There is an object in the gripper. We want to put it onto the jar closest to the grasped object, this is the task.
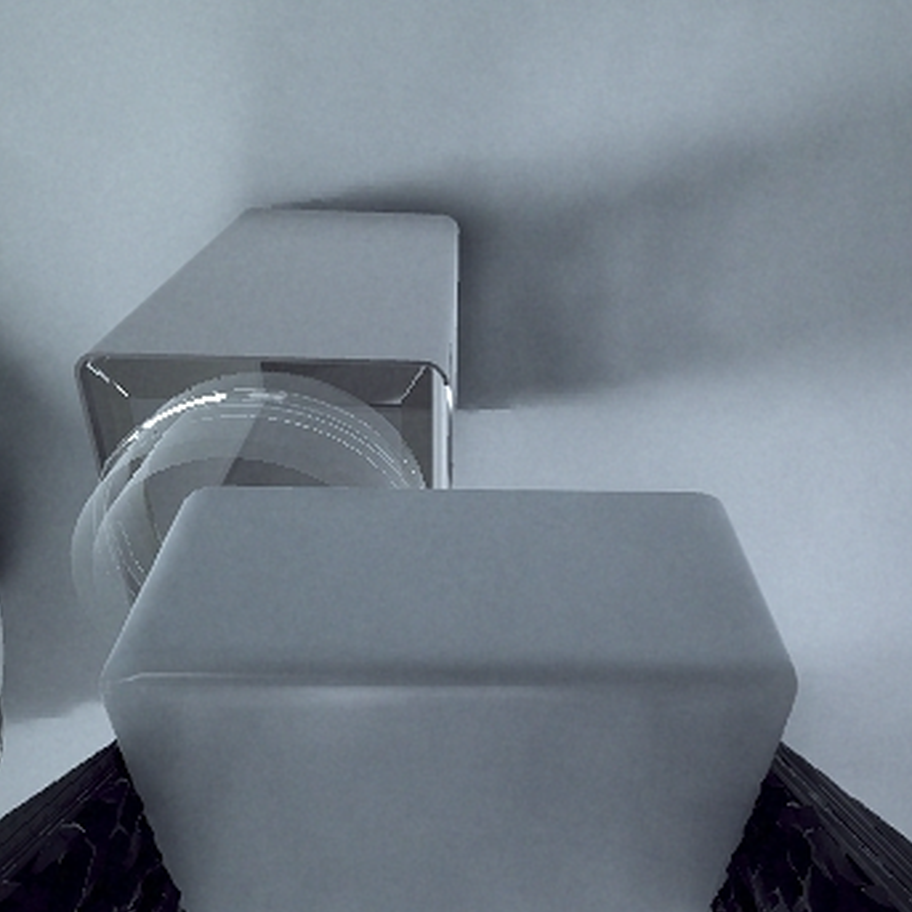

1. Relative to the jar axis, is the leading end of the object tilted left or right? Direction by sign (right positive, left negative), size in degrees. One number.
-1
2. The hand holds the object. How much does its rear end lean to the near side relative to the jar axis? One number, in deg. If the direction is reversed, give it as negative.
-5
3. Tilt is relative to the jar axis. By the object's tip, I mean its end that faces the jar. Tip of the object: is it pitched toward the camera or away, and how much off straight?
Toward, 5°
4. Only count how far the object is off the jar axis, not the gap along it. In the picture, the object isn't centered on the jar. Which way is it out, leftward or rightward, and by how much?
Rightward, 30.2 mm
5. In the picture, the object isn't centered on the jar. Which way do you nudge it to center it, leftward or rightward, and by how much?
Leftward, 30.2 mm
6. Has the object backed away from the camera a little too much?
No
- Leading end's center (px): [457, 675]
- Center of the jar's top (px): [249, 589]
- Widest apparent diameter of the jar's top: 354 px
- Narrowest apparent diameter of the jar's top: 266 px
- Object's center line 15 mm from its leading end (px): [455, 782]
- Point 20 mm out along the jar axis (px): [212, 687]
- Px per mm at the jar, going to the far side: 5.1
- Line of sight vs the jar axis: 41°
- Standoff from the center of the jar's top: 22.3 mm
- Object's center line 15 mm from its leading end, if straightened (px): [455, 774]
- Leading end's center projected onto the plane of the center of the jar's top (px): [459, 566]
